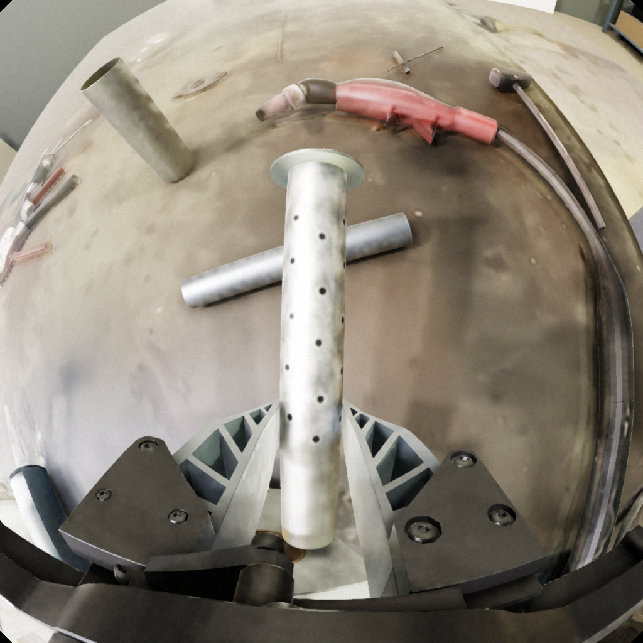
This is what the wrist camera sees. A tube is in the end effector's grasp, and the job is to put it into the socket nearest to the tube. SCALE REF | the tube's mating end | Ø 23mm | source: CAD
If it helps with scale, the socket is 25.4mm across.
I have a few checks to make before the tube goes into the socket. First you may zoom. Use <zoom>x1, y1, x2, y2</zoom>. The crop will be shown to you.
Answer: <zoom>130, 310, 430, 610</zoom>
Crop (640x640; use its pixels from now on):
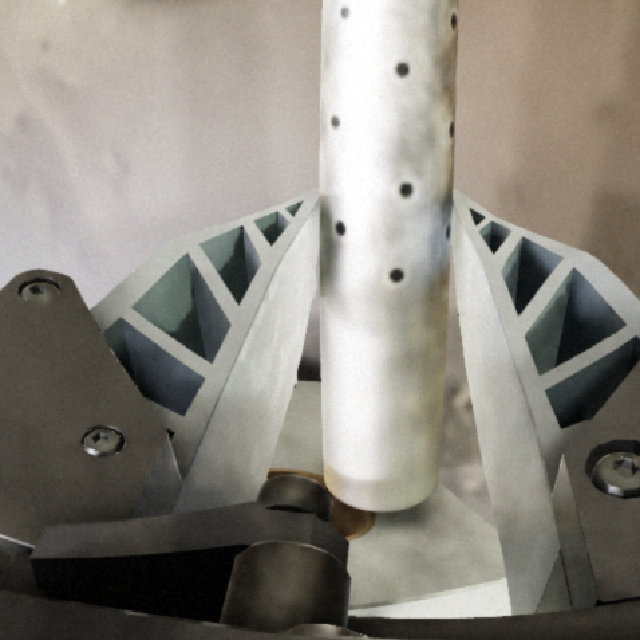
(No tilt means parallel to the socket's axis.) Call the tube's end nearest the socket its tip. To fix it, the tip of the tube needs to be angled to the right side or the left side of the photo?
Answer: It needs to be angled to the left side.
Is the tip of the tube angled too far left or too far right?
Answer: Too far right
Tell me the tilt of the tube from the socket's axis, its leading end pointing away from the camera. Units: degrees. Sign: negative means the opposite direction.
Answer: 12
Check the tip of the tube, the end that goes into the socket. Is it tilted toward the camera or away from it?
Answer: Away from it
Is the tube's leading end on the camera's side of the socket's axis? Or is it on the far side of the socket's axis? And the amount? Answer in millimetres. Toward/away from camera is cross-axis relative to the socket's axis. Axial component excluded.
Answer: Far side, 9.4 mm
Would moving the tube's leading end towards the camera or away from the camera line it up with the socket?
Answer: Towards
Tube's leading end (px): [381, 477]
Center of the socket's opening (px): [304, 503]
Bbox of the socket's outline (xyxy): [238, 471, 368, 539]
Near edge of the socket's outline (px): [292, 535]
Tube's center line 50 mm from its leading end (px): [384, 256]
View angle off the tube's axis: 51 degrees
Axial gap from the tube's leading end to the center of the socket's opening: 5.1 mm
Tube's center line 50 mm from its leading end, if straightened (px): [438, 250]
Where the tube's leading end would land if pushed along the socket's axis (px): [376, 497]
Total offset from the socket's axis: 16.4 mm
